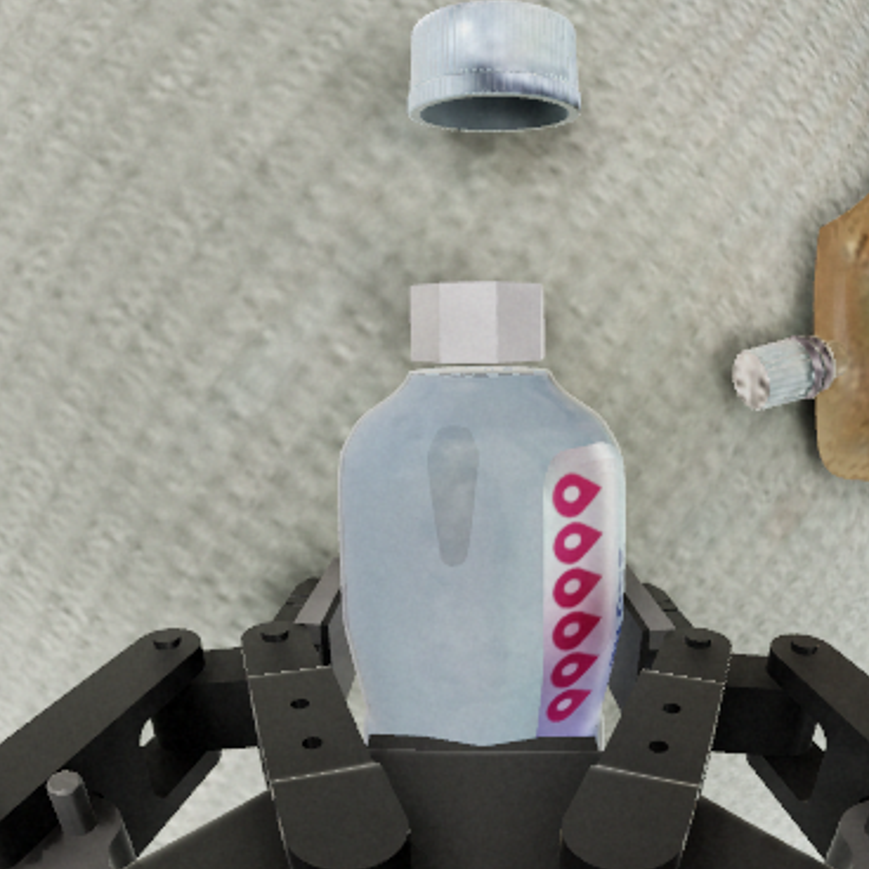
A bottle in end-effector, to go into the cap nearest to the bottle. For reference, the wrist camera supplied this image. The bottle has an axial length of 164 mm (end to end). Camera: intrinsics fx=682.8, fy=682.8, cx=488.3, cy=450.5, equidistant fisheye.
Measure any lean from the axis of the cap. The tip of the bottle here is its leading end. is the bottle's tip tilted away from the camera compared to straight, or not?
yes
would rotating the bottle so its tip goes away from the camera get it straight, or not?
no
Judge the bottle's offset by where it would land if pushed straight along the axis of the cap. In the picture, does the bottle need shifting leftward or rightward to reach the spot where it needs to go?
It needs shifting rightward.
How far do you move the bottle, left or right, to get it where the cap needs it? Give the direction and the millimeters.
2.9 mm right
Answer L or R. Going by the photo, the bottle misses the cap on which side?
L
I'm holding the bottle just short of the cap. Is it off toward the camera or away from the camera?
It's off away from the camera.
